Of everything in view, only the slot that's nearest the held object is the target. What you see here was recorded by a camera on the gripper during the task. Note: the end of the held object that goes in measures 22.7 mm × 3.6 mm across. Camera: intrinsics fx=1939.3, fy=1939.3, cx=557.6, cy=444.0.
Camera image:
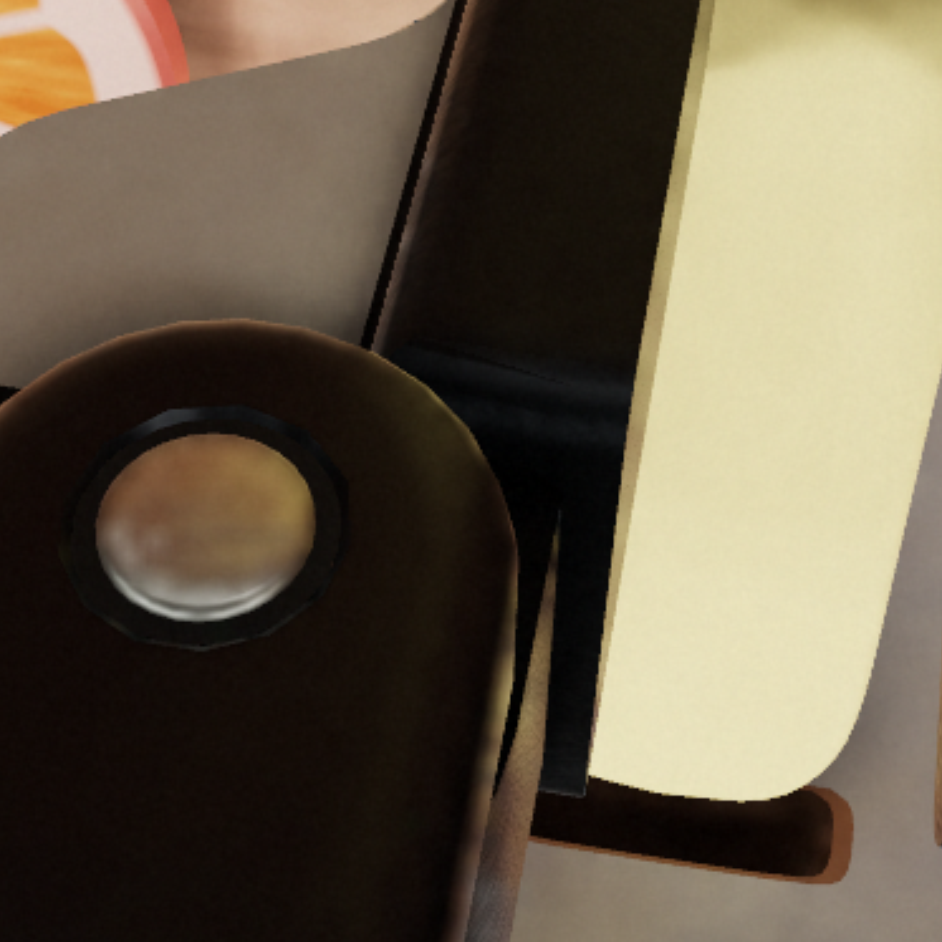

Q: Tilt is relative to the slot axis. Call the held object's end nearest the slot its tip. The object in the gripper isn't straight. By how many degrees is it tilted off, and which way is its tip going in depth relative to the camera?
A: 4°, tip toward the camera

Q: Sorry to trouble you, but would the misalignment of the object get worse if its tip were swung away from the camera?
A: No

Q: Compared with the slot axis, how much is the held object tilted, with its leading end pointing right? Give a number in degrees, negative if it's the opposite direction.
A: 1

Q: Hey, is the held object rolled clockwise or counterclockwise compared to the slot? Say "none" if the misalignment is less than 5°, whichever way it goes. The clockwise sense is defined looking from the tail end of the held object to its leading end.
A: none

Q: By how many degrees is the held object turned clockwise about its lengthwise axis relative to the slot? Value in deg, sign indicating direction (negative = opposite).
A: 1

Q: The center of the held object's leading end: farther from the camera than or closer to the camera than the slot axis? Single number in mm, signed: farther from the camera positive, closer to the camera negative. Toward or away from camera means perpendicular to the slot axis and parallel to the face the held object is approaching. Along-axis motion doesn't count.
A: 0.0
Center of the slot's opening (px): (657, 811)
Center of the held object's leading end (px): (666, 778)
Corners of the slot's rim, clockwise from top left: (492, 741), (835, 794), (828, 884), (476, 828)
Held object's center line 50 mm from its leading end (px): (744, 344)
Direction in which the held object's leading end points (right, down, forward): [-0.03, 0.58, 0.82]
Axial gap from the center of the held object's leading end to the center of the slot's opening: 6.9 mm
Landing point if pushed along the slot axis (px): (658, 812)
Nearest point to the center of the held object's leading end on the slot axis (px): (665, 777)
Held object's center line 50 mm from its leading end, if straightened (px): (749, 404)
